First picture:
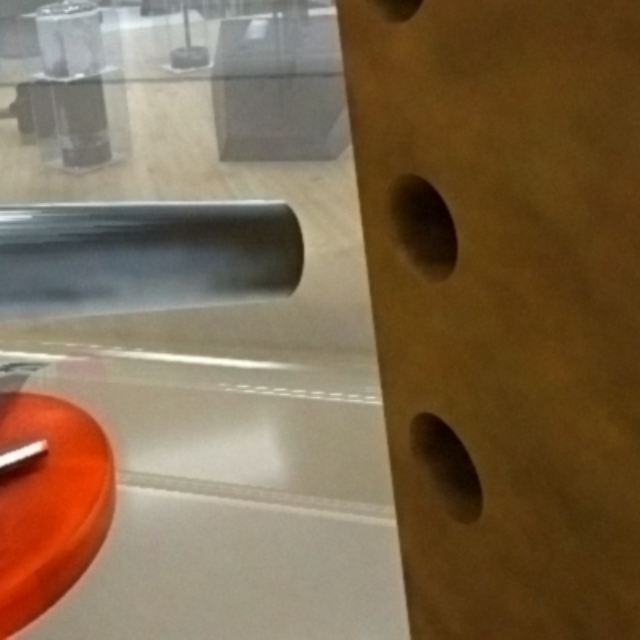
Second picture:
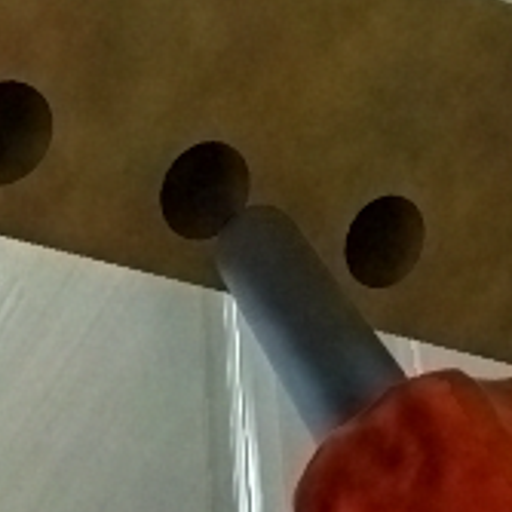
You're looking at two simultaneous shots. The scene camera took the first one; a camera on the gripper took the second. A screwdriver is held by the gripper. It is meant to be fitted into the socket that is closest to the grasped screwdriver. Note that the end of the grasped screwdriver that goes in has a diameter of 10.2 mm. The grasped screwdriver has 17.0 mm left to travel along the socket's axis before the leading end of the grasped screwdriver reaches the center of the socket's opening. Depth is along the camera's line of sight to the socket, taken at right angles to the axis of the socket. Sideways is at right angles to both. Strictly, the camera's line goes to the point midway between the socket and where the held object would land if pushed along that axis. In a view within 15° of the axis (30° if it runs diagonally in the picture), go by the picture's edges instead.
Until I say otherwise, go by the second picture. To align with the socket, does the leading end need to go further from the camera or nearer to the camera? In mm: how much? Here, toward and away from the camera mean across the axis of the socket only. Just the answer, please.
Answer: Further, 2.0 mm
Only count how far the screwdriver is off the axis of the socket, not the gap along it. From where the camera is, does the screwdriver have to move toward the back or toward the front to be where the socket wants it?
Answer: back
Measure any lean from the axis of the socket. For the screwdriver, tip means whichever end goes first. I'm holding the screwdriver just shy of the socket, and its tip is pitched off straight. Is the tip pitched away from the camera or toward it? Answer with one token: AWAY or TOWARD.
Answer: AWAY
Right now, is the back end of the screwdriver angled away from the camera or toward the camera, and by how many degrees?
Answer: Toward the camera, 9.4 degrees
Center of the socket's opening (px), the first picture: (418, 228)
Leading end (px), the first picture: (283, 248)
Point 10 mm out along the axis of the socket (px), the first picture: (342, 250)
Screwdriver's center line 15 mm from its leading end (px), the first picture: (140, 255)
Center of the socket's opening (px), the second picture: (205, 190)
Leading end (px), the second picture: (255, 246)
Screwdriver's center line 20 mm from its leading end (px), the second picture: (312, 334)
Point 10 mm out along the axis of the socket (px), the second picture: (242, 225)
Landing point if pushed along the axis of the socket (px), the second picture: (192, 185)
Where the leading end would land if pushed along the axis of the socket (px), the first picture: (417, 211)
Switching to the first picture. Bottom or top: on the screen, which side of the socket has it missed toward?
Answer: top
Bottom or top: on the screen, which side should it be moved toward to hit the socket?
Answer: bottom
